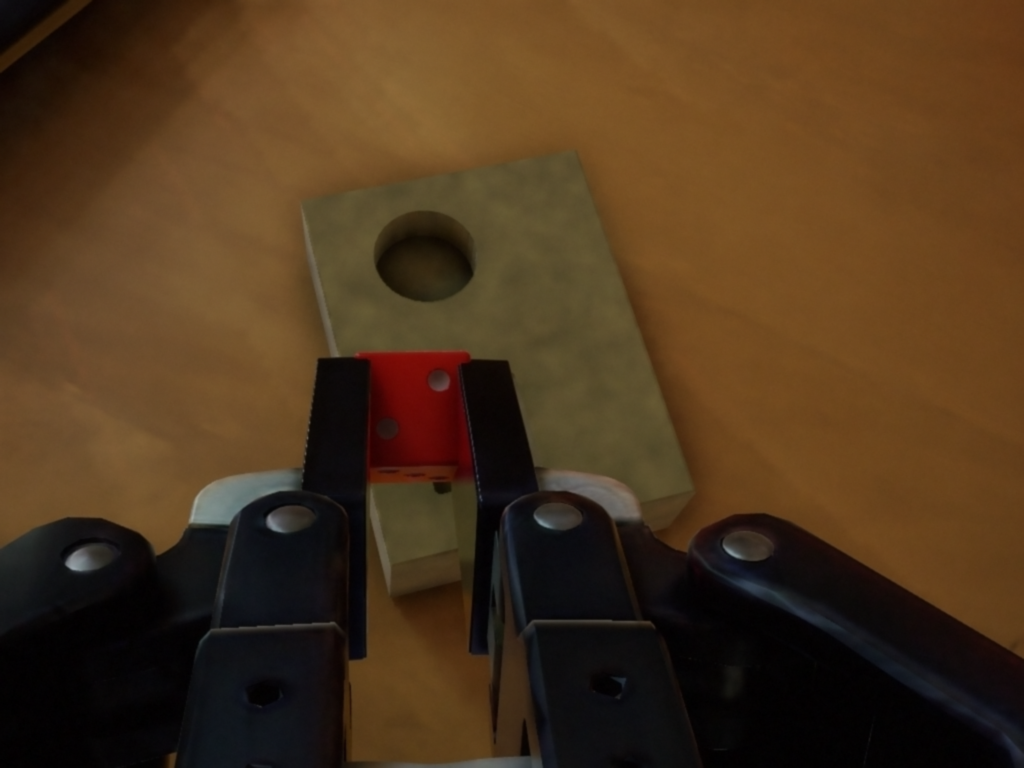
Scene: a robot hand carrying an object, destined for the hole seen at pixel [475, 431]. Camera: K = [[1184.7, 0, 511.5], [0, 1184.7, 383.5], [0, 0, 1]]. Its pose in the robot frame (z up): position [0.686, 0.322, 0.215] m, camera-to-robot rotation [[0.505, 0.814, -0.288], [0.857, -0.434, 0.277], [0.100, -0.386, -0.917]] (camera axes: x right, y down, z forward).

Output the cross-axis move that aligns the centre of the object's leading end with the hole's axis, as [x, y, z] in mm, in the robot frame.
[-4.7, 15.8, 0.0]

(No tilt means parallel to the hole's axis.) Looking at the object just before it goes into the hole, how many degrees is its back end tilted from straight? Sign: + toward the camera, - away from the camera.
+10°

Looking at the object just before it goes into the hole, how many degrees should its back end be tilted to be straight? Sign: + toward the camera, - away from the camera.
-10°

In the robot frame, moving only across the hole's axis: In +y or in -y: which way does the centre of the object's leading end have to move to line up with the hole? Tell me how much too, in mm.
+y, 15.8 mm
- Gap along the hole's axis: 31.9 mm

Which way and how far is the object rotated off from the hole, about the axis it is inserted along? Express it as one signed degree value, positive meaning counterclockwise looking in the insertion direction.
-13°

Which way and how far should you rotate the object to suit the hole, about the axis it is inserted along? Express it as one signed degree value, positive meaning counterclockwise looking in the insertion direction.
+13°
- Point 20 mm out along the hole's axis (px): [484, 387]
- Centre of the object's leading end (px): [412, 429]
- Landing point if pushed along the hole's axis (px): [407, 496]
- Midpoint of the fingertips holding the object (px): [412, 425]
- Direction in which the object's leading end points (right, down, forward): [-0.09, 0.23, 0.97]

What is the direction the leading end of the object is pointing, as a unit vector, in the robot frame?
[-0.14, 0.09, -0.99]

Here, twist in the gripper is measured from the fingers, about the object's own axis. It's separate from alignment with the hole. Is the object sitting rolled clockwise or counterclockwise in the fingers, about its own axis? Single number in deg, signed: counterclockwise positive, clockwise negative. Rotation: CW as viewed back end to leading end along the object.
1
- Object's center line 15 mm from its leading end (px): [413, 408]

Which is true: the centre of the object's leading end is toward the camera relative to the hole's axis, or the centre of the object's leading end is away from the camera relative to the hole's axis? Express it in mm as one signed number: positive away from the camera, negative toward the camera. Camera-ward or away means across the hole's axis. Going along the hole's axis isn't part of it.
-13.2
